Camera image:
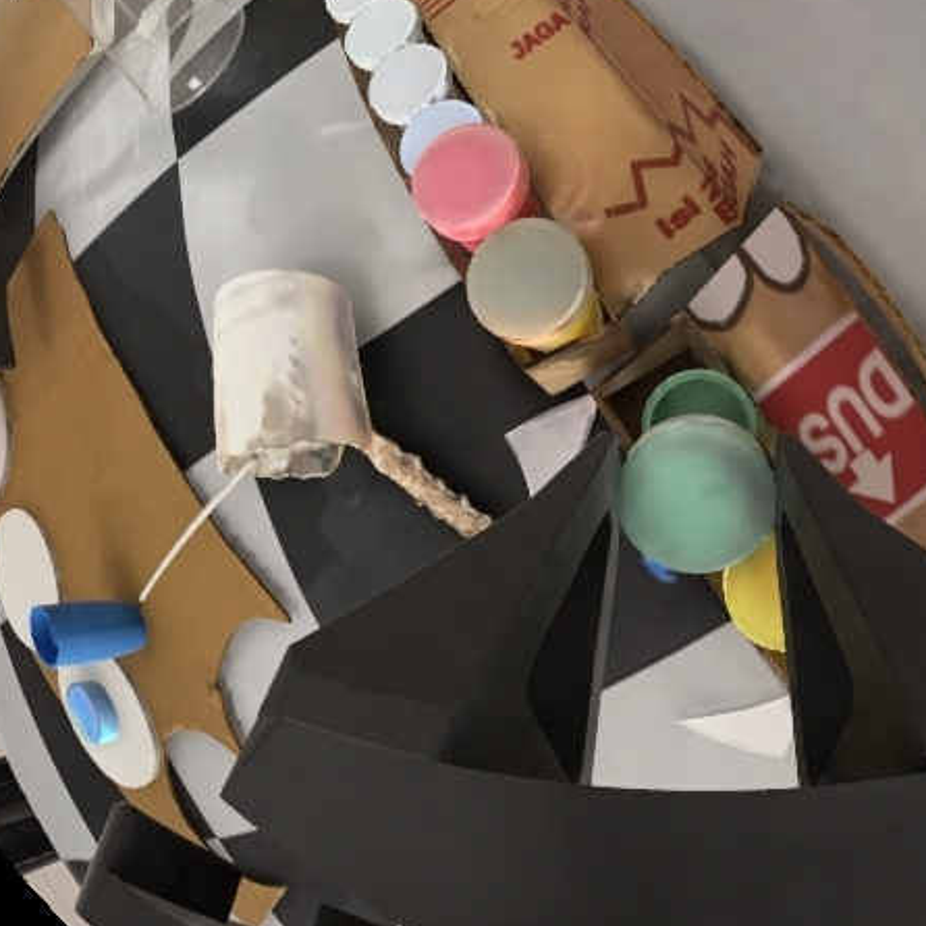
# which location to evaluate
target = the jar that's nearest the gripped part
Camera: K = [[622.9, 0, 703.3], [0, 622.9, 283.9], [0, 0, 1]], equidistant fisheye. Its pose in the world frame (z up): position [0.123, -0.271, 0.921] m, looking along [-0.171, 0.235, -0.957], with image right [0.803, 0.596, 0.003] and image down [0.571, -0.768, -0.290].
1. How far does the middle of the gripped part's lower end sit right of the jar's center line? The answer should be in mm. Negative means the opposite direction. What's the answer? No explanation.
-0.4
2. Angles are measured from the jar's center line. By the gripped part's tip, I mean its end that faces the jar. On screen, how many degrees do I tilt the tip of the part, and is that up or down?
14°, down
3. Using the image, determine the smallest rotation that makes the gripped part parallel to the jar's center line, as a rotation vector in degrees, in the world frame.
[-11, -9, 0]
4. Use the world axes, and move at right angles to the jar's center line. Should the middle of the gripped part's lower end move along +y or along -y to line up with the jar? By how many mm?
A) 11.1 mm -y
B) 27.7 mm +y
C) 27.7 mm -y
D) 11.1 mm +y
D
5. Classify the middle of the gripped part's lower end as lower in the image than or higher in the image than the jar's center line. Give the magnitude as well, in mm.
lower, 13.5 mm
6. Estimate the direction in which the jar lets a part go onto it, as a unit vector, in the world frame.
[0.00, 0.00, -1.00]
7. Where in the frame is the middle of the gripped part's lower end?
[697, 488]
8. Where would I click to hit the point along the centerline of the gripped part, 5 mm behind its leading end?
[697, 495]
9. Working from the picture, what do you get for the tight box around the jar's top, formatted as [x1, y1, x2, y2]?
[641, 369, 756, 482]
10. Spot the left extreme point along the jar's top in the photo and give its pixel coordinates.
[641, 424]
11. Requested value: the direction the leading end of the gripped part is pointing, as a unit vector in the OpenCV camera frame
[0.00, 0.04, 1.00]
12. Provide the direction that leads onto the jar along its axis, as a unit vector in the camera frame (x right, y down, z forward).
[0.00, 0.29, 0.96]
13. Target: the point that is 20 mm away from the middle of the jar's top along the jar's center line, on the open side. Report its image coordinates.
[698, 418]
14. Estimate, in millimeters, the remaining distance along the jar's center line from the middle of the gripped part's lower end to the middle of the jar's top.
Hard to tell when looking along the axis: roughly 1 to 16 mm. A look from the side would settle it.
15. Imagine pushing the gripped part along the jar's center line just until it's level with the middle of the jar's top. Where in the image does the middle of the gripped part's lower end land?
[697, 486]
